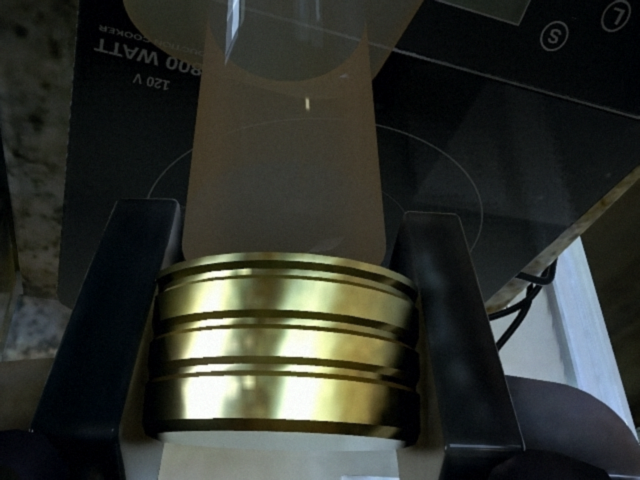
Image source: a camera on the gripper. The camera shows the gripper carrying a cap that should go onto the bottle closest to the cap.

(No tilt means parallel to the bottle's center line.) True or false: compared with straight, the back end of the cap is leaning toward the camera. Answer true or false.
false
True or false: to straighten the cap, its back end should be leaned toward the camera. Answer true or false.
true
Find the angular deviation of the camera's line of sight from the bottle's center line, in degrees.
56°
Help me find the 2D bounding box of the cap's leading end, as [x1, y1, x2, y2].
[151, 250, 420, 325]
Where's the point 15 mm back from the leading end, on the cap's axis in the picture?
(280, 427)
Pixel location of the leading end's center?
(286, 294)
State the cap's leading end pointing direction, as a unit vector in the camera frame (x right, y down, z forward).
[0.03, -0.94, 0.35]
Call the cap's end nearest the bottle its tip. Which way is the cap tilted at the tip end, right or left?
Right
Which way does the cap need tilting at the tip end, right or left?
Left
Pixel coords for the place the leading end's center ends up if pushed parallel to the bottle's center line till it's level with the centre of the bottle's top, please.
(287, 249)
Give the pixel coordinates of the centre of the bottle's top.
(284, 251)
